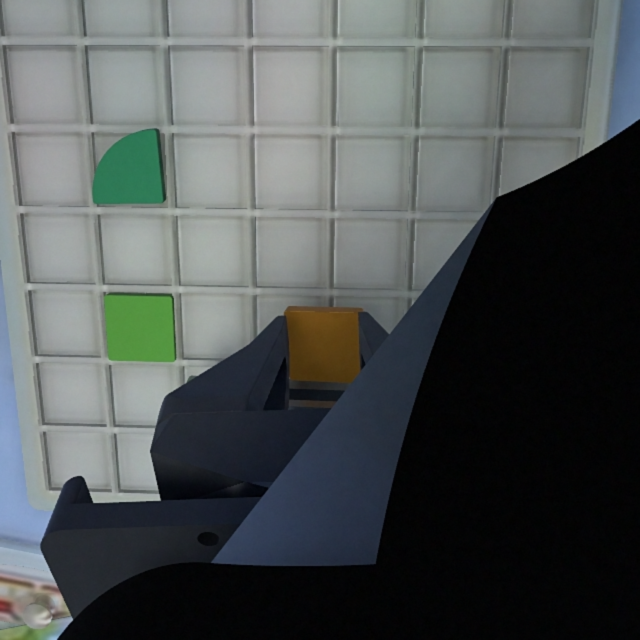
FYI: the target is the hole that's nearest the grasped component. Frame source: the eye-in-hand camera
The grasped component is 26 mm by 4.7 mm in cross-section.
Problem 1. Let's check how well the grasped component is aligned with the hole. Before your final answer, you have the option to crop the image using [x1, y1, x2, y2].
[240, 250, 420, 430]
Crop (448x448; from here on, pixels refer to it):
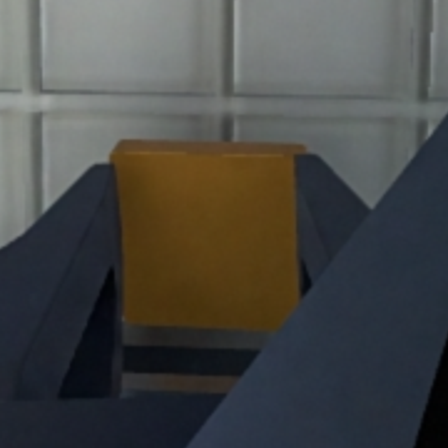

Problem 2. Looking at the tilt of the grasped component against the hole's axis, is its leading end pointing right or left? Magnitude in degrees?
4.0 degrees right

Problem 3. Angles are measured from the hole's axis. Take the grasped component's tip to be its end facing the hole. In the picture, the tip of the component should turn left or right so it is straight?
left

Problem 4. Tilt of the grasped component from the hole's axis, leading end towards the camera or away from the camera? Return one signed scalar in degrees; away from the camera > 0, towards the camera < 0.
-3.3

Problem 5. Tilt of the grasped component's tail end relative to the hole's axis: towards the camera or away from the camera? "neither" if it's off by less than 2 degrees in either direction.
away

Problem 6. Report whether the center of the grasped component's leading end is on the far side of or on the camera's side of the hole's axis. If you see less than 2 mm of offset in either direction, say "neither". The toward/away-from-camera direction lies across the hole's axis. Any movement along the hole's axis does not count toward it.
far side

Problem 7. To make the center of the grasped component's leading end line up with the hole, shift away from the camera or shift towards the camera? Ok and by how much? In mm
7 mm towards

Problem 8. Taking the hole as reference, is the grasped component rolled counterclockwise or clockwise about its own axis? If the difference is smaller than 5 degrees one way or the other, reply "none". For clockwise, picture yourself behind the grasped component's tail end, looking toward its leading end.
clockwise

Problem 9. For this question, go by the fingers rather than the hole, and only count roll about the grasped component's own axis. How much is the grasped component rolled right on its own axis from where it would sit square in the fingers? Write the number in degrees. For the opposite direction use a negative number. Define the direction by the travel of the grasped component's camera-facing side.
-11.7

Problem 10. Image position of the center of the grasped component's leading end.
(219, 320)

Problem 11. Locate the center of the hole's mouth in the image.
(215, 361)

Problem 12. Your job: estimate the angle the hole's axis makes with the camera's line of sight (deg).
56.1

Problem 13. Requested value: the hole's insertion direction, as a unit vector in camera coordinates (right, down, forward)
[0.00, 0.89, 0.46]

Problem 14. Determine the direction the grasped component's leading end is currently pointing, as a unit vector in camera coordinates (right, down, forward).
[0.07, 0.91, 0.41]

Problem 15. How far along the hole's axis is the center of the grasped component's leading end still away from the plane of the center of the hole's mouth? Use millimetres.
2 mm

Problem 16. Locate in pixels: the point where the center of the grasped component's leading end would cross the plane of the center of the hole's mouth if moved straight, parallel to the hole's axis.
(219, 333)
